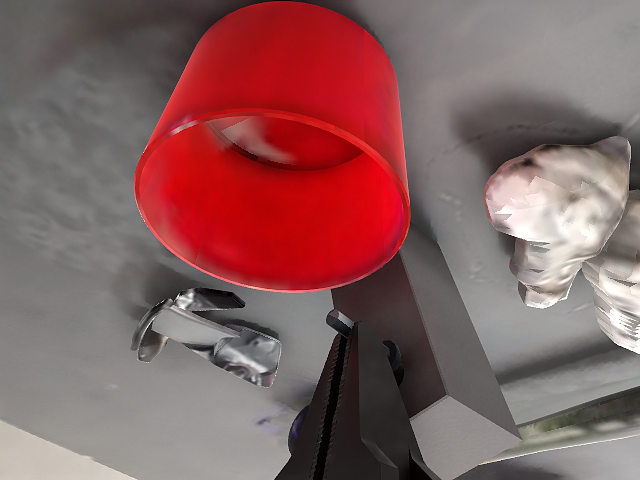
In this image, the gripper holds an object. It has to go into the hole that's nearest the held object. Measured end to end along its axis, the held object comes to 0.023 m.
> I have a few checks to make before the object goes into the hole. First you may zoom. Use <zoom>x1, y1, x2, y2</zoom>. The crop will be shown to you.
<zoom>280, 250, 450, 420</zoom>
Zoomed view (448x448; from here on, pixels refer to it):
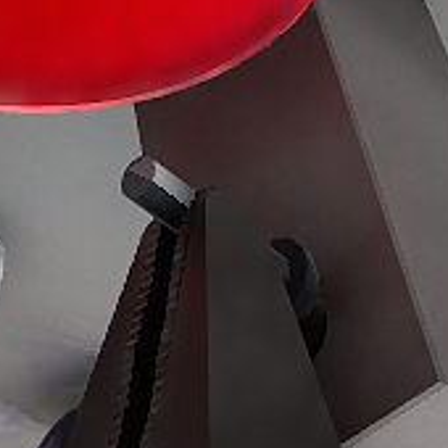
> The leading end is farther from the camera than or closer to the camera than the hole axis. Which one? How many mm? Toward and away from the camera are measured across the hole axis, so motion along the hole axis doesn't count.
0 mm
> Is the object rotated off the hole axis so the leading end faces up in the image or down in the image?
Down
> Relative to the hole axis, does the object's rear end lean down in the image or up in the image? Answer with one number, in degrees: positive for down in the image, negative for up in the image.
-4
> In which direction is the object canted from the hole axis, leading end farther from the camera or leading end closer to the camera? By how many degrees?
0°
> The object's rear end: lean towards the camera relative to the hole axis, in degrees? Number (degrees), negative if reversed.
0
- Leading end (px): [300, 295]
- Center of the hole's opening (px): [292, 332]
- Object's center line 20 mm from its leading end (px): [149, 184]
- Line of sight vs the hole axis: 48°
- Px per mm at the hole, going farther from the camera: 7.9
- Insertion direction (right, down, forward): [0.72, 0.50, 0.49]
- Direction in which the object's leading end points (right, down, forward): [0.68, 0.56, 0.48]
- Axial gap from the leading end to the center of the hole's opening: 1 mm
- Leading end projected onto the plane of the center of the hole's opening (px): [310, 301]
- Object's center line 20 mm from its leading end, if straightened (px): [140, 198]
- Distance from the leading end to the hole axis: 3 mm
